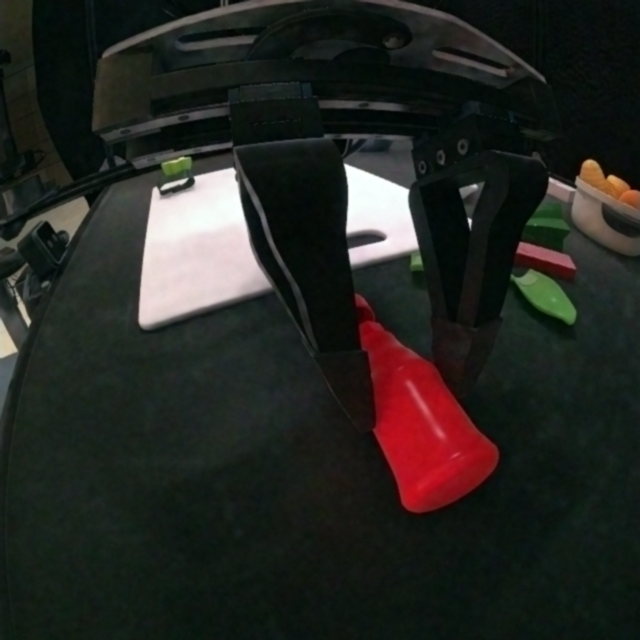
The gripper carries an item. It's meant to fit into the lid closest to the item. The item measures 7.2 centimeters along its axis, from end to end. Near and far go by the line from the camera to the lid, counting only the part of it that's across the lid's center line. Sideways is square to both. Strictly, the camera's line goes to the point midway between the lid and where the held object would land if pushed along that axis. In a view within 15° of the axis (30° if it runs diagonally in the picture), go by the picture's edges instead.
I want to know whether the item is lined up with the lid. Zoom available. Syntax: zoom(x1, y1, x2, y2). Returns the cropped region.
zoom(300, 240, 470, 410)
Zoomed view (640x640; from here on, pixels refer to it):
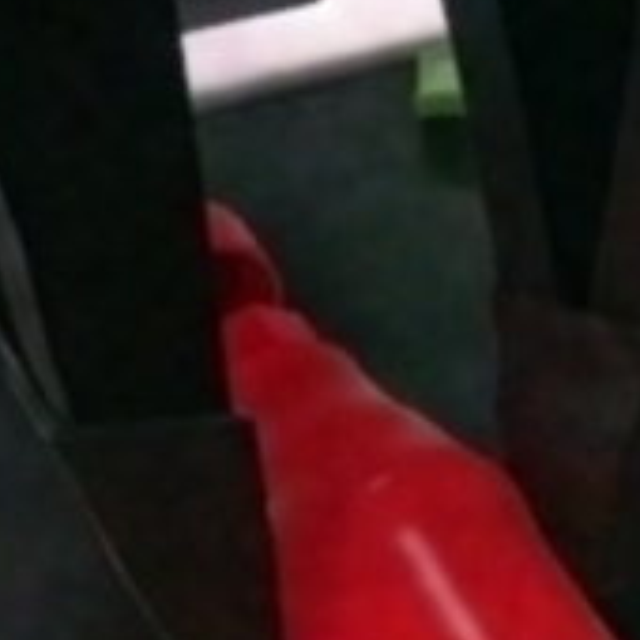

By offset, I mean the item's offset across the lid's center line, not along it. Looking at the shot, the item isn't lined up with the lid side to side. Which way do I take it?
Left

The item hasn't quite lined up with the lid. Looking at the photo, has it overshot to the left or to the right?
It has overshot to the right.

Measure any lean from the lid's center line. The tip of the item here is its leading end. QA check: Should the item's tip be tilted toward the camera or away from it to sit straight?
The tip should be tilted 2° away from the camera.

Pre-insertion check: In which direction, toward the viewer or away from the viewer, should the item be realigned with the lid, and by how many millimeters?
Away from the viewer, 1.7 mm

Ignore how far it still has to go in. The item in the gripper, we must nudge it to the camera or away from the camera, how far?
Away from the camera, 1.7 mm.
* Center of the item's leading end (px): (247, 363)
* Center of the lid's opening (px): (204, 317)
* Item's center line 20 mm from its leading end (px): (321, 483)
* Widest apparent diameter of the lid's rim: 145 px
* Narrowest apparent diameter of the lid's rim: 113 px
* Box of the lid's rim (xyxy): [135, 254, 271, 376]
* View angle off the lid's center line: 38°
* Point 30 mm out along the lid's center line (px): (301, 478)
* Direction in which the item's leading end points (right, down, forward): [-0.26, -0.54, 0.80]
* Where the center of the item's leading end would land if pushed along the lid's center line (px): (208, 301)
